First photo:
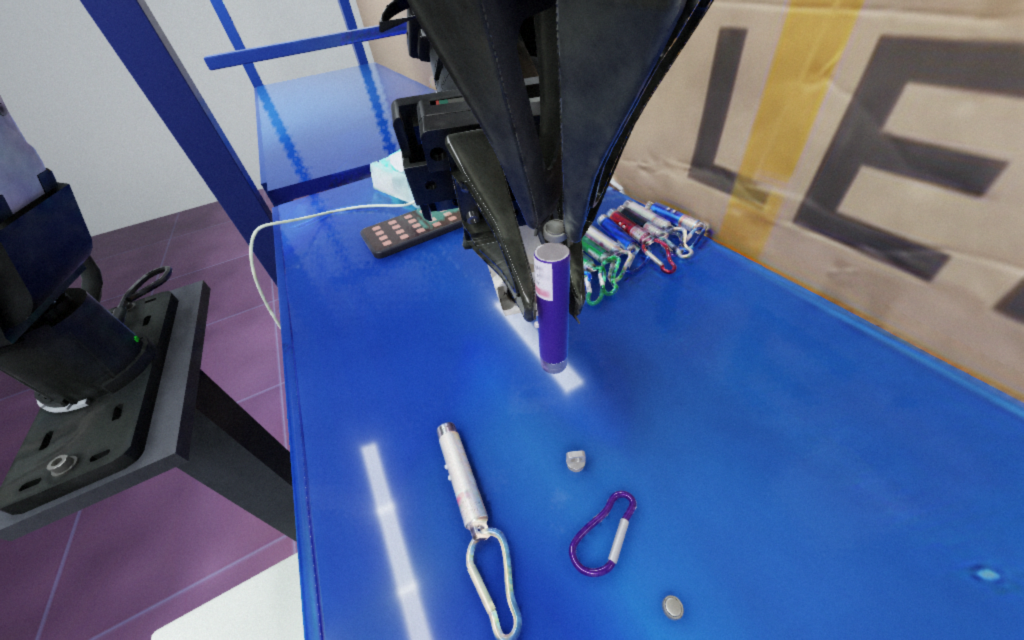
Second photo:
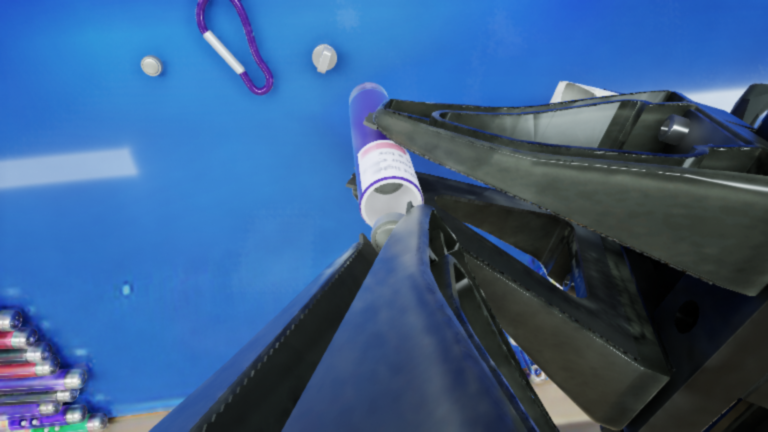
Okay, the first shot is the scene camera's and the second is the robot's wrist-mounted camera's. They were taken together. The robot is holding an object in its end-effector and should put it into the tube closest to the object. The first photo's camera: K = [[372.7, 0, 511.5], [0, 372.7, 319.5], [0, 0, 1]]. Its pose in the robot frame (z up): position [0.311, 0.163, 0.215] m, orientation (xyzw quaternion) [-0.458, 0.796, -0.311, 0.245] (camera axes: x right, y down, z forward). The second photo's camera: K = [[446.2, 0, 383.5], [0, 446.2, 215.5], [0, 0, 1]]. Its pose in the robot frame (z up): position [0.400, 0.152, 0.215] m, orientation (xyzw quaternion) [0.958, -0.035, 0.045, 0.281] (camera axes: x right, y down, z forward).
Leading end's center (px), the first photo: [555, 234]
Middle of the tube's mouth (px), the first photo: [551, 252]
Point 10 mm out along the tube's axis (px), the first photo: [550, 226]
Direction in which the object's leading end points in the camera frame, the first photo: [0.09, 0.54, 0.84]
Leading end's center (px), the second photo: [395, 232]
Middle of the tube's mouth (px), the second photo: [391, 206]
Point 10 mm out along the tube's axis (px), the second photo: [398, 235]
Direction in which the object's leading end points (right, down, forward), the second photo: [0.11, -0.46, 0.88]
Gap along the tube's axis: 6 mm
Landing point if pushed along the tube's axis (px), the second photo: [391, 213]
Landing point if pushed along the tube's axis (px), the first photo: [556, 250]
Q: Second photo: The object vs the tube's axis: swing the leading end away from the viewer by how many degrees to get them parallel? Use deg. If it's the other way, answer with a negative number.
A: -8
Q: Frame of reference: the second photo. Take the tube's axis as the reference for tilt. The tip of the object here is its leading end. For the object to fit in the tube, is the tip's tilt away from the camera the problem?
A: Yes
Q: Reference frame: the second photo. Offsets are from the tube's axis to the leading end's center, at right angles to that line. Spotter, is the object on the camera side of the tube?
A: No
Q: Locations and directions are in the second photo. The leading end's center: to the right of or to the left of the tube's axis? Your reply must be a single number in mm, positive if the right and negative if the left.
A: 0
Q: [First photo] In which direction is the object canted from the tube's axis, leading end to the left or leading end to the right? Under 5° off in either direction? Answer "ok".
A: ok
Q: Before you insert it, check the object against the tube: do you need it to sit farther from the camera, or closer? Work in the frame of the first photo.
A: Closer
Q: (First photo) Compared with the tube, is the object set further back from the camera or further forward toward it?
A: Further back
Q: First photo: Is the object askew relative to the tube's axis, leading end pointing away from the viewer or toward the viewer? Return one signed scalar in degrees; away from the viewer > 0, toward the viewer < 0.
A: 14
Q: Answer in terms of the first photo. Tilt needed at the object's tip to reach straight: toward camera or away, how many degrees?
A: Toward, 14°
